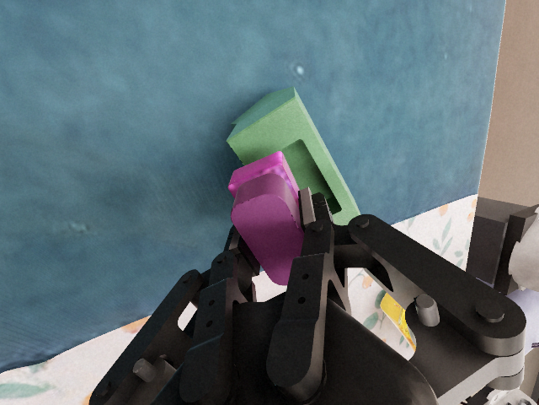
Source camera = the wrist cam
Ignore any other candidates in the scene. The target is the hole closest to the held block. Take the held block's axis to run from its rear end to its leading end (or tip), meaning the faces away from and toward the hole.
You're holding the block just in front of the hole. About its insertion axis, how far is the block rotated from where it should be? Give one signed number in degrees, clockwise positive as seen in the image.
+7°

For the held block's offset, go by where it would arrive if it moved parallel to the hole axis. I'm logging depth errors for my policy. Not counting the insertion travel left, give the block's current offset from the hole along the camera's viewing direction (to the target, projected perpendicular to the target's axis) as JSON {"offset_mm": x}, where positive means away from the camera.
{"offset_mm": -3.8}

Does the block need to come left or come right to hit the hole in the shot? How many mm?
Right, 16.6 mm

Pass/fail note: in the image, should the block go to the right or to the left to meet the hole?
To the right
